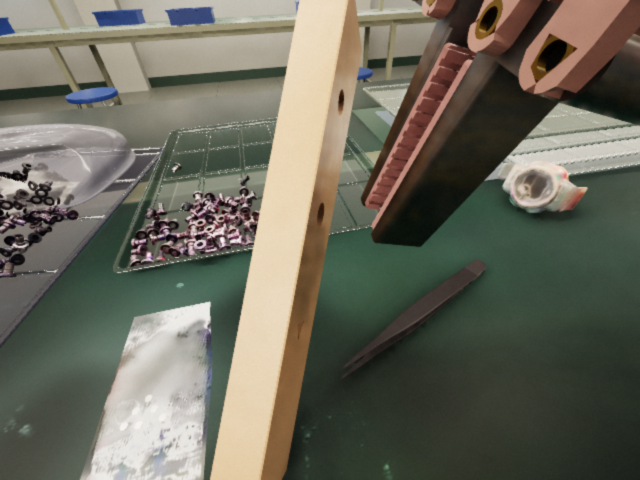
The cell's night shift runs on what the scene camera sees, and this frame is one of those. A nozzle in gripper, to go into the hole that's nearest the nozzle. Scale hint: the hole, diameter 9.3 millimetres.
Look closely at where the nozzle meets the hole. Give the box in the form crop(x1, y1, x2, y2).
crop(280, 160, 390, 270)
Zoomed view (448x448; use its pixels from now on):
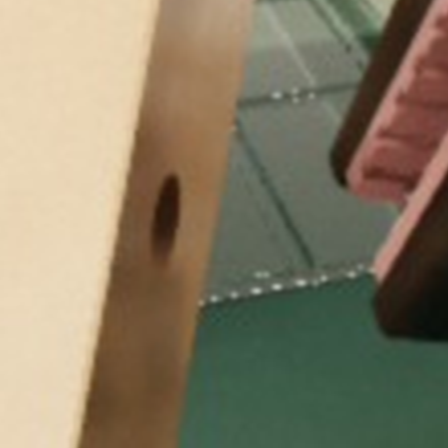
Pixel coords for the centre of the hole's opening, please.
[166, 222]
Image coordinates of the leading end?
[400, 212]
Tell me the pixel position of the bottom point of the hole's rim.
[159, 271]
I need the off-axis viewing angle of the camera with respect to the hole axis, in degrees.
75°
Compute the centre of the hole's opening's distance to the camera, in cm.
10.9 cm
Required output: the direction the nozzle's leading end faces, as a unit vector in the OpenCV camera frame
[-0.96, -0.17, 0.21]
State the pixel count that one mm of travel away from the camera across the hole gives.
2.7
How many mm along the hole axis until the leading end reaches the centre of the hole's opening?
20.7 mm
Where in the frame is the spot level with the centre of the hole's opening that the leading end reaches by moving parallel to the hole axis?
[192, 182]
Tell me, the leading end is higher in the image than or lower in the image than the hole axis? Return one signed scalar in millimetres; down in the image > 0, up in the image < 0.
-4.1
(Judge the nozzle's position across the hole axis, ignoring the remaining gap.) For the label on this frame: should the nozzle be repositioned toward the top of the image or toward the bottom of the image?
Bottom
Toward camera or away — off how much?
8.1 mm away from the camera.
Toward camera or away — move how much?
8.1 mm toward the camera.
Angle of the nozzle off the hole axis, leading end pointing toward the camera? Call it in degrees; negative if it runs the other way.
2
